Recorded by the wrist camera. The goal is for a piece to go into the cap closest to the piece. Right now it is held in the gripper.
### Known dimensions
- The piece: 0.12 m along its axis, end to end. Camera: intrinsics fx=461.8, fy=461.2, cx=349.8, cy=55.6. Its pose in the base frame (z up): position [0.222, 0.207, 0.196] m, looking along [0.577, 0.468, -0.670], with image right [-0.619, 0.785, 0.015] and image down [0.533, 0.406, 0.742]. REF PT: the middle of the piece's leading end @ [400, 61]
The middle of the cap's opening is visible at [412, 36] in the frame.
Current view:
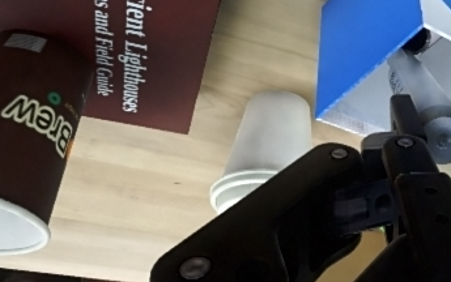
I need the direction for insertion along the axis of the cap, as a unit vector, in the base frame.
[0.46, 0.41, -0.79]
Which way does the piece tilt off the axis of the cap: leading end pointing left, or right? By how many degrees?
2.3° left
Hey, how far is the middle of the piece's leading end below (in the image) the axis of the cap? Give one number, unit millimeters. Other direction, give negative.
14.0
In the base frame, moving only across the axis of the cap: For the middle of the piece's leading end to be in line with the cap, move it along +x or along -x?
-x
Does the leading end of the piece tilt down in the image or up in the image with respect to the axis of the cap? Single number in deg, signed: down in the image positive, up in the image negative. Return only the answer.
-1.4
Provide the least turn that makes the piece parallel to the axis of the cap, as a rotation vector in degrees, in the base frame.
[2, 0, 1]
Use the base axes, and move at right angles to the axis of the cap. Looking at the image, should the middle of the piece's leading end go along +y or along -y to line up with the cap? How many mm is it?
1.3 mm -y
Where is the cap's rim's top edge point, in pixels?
[412, 21]
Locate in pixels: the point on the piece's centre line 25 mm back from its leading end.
[406, 71]
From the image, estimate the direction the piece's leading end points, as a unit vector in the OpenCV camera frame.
[-0.02, -0.20, 0.98]
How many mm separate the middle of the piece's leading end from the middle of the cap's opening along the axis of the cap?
Hard to tell from nearly end-on: about 0 to 21 mm. A look from the side would help.
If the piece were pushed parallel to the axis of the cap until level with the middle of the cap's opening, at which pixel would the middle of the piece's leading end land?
[400, 60]
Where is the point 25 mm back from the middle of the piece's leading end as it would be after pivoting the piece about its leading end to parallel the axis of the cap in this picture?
[404, 70]
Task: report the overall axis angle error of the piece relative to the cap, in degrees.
2.7
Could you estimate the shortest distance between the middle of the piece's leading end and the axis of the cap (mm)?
15.6
